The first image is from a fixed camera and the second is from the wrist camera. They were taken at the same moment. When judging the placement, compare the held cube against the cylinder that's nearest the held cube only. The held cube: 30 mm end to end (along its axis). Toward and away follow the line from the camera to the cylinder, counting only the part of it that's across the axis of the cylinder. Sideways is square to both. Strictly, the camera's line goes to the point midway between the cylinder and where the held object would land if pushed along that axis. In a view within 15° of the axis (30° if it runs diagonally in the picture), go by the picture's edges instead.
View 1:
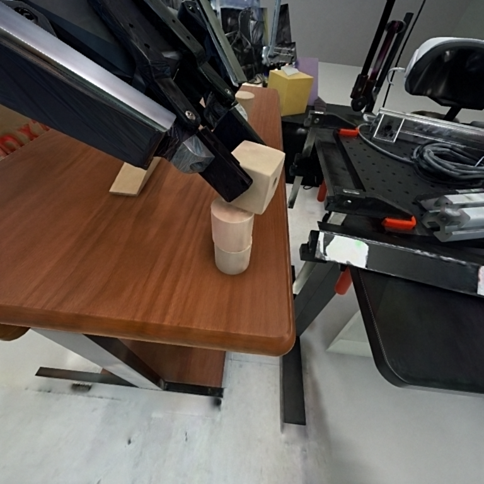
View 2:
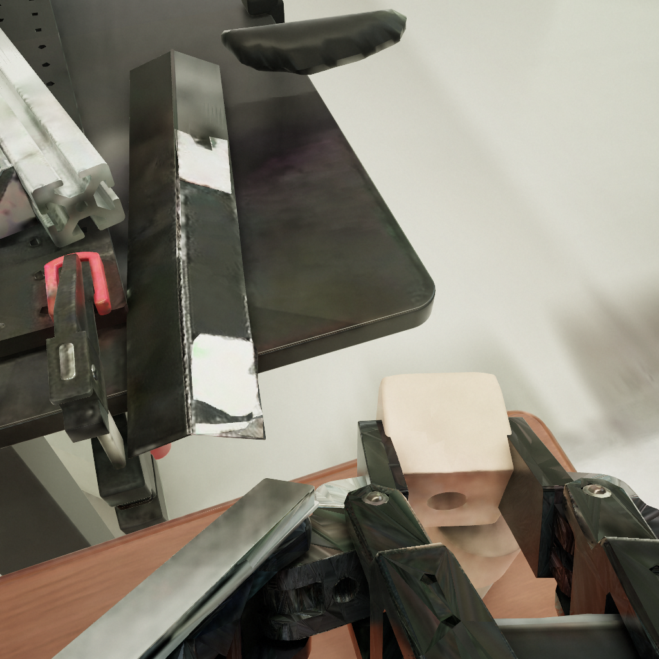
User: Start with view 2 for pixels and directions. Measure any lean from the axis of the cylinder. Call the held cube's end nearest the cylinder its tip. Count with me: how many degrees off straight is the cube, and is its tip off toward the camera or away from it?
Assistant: 2 degrees, toward the camera.
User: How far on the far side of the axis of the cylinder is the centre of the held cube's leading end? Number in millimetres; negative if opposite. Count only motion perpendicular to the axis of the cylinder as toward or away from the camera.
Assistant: 0.1
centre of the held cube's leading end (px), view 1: x=249, y=196
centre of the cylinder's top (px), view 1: x=233, y=207
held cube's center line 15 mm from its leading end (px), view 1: x=253, y=177
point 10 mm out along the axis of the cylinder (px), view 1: x=233, y=194
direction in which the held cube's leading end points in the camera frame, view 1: [-0.11, 0.64, 0.76]
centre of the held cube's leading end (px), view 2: x=432, y=478
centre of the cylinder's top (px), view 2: x=482, y=502
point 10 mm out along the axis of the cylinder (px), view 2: x=489, y=487
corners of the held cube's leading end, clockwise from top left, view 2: x=374, y=435, x=478, y=432, x=496, y=525, x=382, y=529
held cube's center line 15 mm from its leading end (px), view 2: x=439, y=450
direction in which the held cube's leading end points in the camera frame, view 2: [0.00, 0.64, 0.76]
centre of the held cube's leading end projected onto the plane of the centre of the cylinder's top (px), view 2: x=431, y=481
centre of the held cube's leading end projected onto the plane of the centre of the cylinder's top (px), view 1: x=249, y=199
